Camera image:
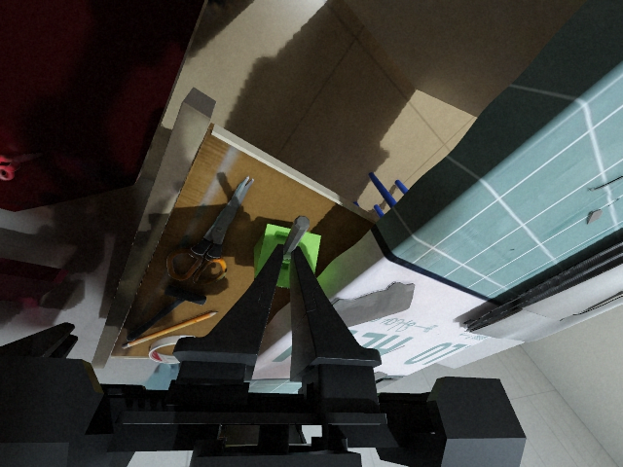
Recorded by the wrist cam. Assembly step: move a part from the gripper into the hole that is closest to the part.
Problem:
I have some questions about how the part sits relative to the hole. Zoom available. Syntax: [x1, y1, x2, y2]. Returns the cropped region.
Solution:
[250, 220, 350, 320]
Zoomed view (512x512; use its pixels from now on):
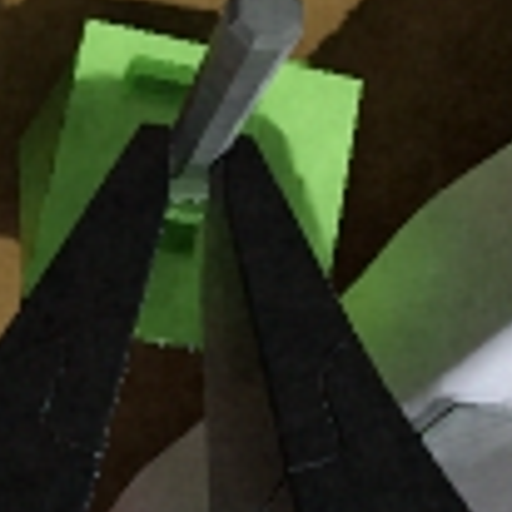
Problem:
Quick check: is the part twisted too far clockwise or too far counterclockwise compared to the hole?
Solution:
counterclockwise
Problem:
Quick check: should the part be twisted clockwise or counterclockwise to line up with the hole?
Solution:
clockwise
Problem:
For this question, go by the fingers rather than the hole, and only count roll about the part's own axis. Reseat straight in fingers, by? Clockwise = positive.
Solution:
+6°
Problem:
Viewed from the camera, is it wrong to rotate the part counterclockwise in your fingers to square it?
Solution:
Yes
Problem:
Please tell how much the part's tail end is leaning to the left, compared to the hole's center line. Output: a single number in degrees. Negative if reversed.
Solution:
-1
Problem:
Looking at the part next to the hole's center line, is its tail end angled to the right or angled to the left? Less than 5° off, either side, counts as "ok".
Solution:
ok
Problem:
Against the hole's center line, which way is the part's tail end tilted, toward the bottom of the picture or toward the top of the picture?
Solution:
up
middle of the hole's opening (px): (149, 227)
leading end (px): (165, 202)
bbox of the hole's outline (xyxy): [88, 195, 207, 258]
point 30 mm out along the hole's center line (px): (162, 209)
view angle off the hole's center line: 7°
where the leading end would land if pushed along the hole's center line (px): (149, 224)
